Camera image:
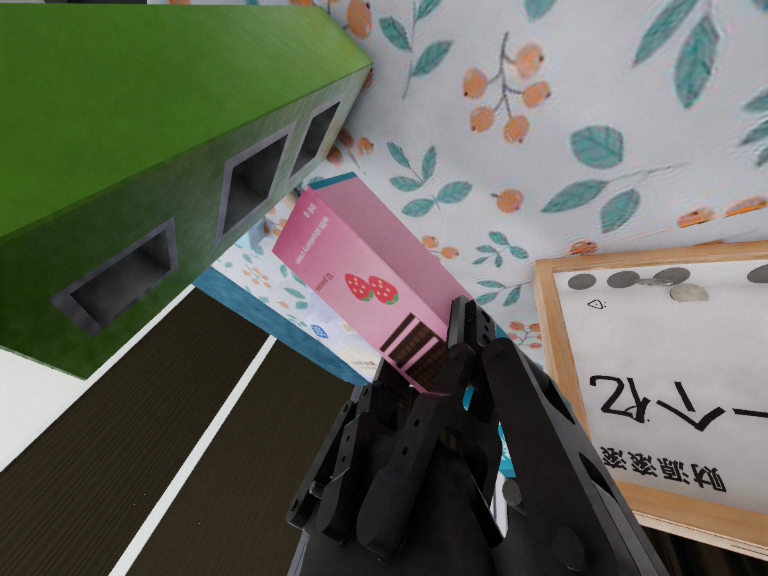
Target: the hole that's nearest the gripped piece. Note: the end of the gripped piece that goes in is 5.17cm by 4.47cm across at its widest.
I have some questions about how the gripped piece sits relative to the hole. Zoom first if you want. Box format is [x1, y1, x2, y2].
[180, 50, 520, 390]
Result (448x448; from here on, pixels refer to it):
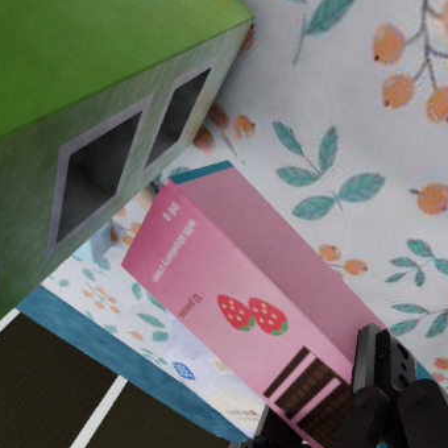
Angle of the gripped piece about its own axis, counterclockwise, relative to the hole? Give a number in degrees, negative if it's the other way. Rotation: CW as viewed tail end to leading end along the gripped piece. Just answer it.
-8
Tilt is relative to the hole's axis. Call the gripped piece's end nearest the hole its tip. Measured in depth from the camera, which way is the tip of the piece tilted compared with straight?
Away from the camera
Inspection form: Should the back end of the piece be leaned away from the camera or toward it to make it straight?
The back end should be leaned 12° away from the camera.
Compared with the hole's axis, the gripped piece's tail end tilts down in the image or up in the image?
Down
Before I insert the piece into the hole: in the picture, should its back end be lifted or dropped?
Lifted
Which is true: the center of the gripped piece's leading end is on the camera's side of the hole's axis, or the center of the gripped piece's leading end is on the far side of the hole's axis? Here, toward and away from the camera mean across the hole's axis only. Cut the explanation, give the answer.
Camera's side
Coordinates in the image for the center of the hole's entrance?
(97, 179)
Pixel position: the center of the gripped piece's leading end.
(173, 211)
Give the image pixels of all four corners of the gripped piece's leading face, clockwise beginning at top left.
(164, 174), (228, 158), (178, 234), (117, 265)
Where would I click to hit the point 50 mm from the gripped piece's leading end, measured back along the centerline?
(253, 291)
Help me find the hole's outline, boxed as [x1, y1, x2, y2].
[55, 109, 143, 245]
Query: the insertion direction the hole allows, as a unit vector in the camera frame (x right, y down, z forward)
[-0.77, -0.55, -0.30]
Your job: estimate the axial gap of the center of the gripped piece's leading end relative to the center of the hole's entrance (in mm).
32.0 mm
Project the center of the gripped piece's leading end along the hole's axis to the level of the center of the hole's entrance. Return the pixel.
(105, 160)
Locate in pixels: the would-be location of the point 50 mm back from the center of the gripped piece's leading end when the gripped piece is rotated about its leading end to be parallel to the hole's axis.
(261, 277)
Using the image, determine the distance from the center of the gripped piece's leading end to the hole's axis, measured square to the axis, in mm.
9.8 mm
